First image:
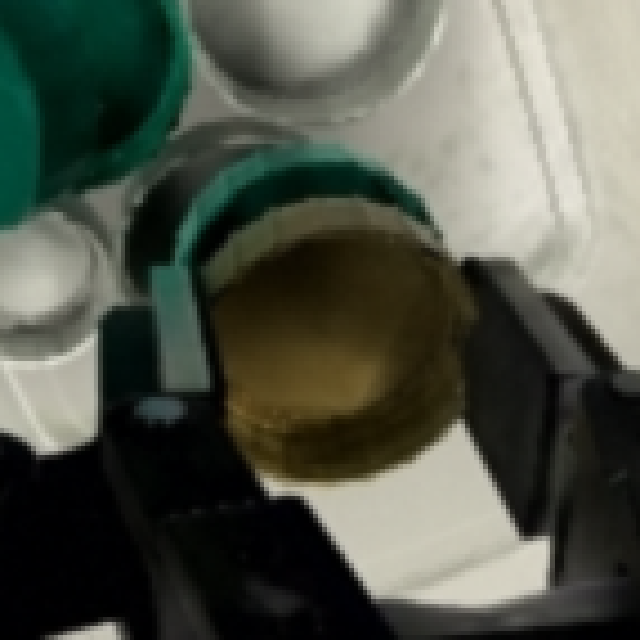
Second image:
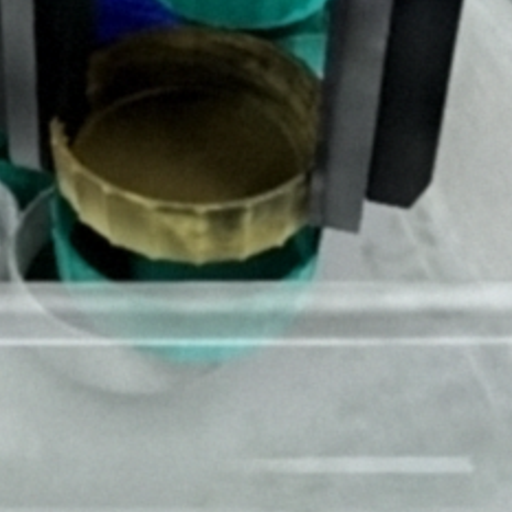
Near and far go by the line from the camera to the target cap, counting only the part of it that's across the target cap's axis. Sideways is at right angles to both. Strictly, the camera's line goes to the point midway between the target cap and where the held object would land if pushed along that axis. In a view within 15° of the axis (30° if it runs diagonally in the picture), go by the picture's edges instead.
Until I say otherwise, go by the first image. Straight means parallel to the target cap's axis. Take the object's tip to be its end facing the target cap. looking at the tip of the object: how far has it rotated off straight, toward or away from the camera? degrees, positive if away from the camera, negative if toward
-4°

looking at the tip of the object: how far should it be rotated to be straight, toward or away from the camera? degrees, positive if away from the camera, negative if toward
+4°

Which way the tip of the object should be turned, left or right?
It should be turned to the left.
